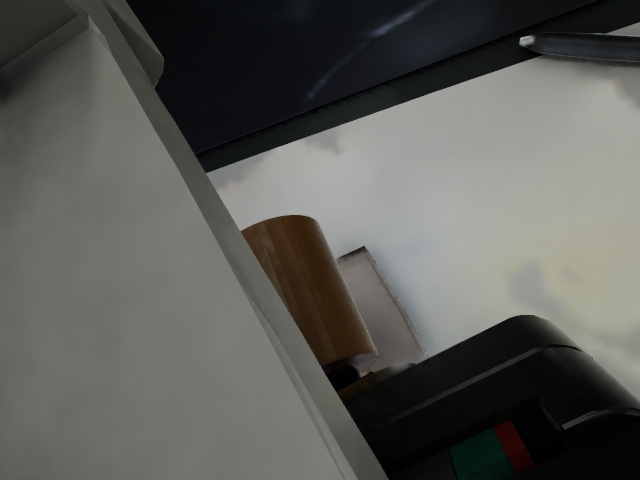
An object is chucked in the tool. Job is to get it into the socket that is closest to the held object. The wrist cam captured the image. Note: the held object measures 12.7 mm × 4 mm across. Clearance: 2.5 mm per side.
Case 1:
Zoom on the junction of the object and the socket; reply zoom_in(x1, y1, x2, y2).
zoom_in(270, 280, 460, 470)
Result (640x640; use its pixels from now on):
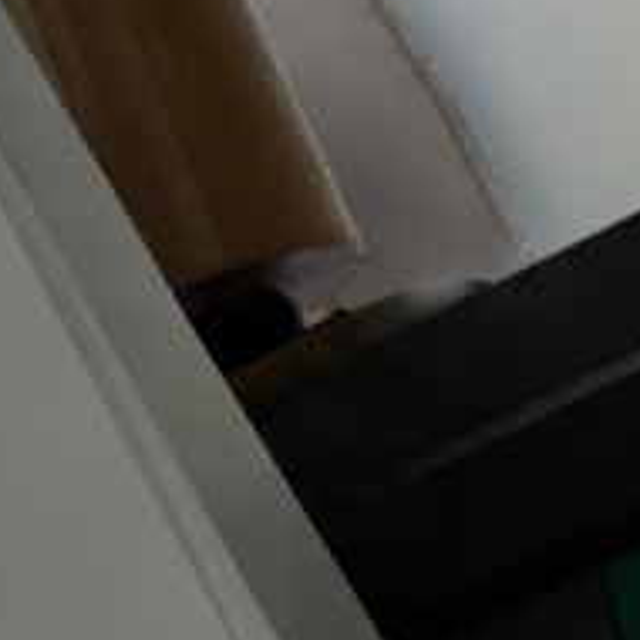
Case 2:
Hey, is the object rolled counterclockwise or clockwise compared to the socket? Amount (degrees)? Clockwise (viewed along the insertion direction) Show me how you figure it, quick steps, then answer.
Across its leading end, its midline runs from (149, 362) to (288, 287)
Matched to the socket, that would run from (144, 362) to (293, 288)
So it's rolled about 11° counterclockwise
=> counterclockwise, 11°
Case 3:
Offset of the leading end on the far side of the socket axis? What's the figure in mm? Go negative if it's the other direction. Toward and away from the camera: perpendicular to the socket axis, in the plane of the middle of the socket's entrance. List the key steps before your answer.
Leading end at (218, 325), socket at (173, 342)
Gap along the axis ≈ 0.6 mm
Pushed straight in, it lands at (215, 318)
Its miss has a component of 5.4 px towards the camera
Scale that way ≈ 2.82 px/mm
Offset = 5.4 / 2.82 = 1.9 mm
=> -1.9
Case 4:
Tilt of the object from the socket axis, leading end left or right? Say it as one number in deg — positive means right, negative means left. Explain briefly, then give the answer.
Leading end at (218, 325)
10 mm back along its center line: (275, 455)
If it were straight, that would be at (271, 456)
The difference has a component of 3.4 px right
At about 14.04 px/mm, that's 3.4 / 14.04 = 0.2 mm
Its tail end leans asin(0.2 / 10) = 1° that way, so its leading end points left
=> -1
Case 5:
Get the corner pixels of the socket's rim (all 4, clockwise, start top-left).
(48, 388), (263, 284), (292, 298), (89, 396)
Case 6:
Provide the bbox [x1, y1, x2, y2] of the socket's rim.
[48, 284, 292, 396]
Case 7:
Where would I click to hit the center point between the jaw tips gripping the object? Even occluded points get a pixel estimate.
(284, 444)
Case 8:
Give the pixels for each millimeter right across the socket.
13.5
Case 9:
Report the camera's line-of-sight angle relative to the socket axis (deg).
78°
